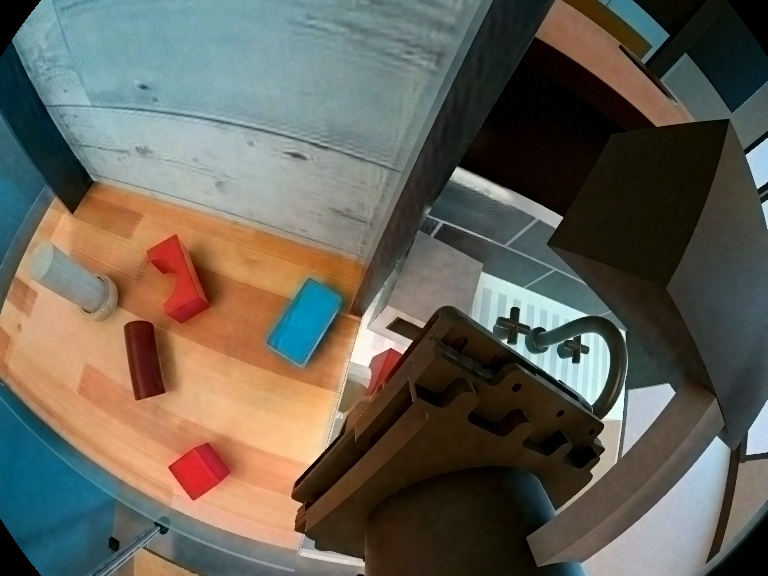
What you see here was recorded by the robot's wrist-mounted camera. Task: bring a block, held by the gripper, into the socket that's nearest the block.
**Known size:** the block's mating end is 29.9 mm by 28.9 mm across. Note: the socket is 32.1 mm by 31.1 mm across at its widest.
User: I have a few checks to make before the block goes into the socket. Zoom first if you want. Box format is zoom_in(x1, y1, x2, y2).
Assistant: zoom_in(340, 290, 460, 410)
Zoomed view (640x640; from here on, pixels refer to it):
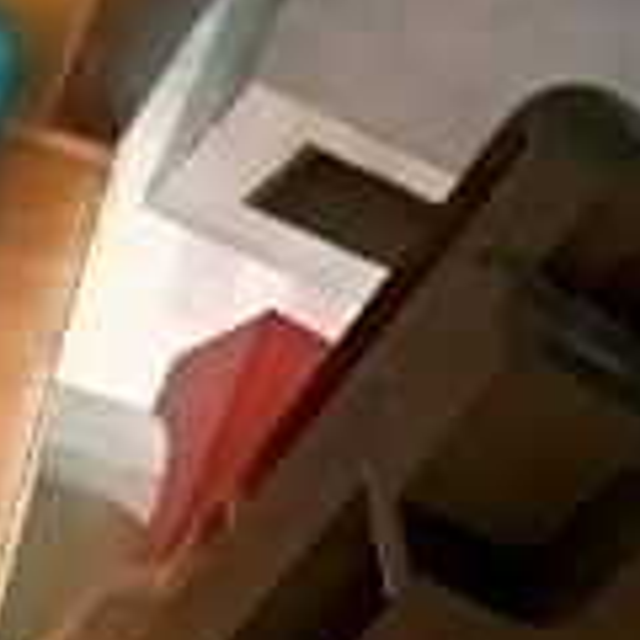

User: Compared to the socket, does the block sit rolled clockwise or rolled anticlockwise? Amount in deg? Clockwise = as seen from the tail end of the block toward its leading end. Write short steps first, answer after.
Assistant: Across its leading end, its midline runs from (220, 329) to (415, 438)
Matched to the socket, that would run from (213, 334) to (424, 434)
So it's rolled about 9° clockwise
So: 9° clockwise

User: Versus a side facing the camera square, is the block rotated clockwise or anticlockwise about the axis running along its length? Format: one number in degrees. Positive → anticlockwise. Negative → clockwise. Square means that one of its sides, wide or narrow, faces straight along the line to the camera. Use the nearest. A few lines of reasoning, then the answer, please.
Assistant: Across its leading end, its midline runs from (220, 329) to (415, 438)
Square to the camera, that would run from (208, 343) to (432, 427)
So it's rolled about 22° clockwise
So: -22

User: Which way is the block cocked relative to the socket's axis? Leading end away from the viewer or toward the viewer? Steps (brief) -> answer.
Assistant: If it were straight, the block would be seen about 78° from end-on
It's seen about 69° from end-on
Its tail end leans 78 - 69 = 9° toward the viewer, so its leading end points away from the viewer
So: away

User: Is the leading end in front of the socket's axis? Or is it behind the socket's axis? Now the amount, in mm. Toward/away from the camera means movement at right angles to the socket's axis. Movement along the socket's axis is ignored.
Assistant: Can't tell exactly from this view: somewhere between 5.0 mm in front and 5.0 mm behind. I'd look again from closer, or from another side.

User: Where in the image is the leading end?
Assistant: (320, 385)

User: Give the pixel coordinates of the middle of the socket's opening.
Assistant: (394, 232)

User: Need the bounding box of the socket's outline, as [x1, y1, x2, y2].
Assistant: [253, 151, 551, 300]

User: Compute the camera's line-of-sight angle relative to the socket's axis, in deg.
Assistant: 72

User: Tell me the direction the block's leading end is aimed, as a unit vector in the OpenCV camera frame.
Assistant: [0.36, -0.76, 0.54]

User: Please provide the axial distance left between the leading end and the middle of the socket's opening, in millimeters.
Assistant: 22.3

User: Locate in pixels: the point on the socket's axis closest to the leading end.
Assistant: (333, 390)
